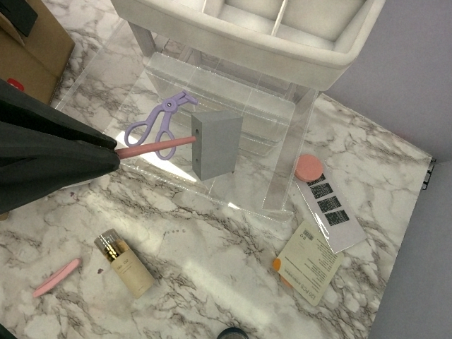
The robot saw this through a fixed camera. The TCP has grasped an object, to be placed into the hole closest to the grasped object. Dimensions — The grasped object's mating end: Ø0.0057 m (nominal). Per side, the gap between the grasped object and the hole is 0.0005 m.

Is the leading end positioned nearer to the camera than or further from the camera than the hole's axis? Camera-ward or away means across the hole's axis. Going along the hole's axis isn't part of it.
Nearer

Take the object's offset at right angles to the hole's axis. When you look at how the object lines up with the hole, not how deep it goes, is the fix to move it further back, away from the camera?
Yes
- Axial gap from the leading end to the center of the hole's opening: 5.3 mm

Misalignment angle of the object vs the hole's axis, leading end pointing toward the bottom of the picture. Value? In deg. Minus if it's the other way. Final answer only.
-1

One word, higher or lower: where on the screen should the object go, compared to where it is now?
higher

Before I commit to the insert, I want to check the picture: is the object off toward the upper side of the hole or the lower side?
It's off toward the lower side in the picture.
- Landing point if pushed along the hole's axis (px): (201, 137)
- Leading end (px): (195, 138)
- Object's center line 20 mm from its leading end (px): (170, 143)
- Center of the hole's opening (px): (197, 133)
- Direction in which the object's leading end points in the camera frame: [0.83, -0.28, 0.49]
